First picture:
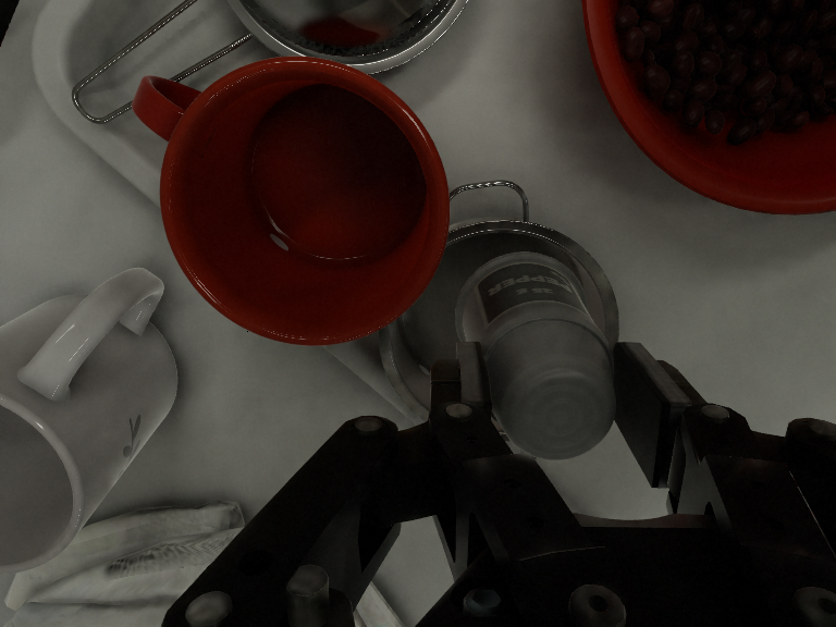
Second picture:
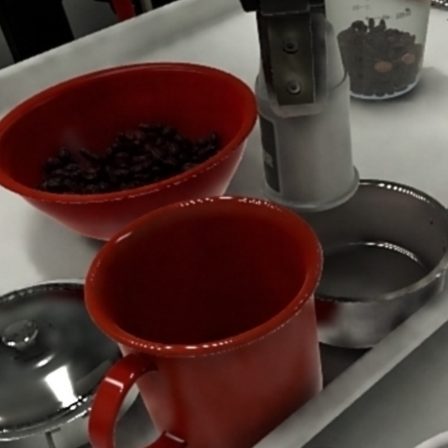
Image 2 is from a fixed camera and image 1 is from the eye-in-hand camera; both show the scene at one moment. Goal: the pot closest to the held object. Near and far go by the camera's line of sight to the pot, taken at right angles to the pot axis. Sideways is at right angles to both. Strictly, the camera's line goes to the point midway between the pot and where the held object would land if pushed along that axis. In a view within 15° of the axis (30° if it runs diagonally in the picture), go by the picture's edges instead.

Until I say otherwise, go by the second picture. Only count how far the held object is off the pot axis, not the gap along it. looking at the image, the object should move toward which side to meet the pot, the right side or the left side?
the right side

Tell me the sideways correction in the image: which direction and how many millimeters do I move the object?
Right, 21.2 mm

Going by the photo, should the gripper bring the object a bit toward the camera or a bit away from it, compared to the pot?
A bit toward the camera, 3.8 mm.
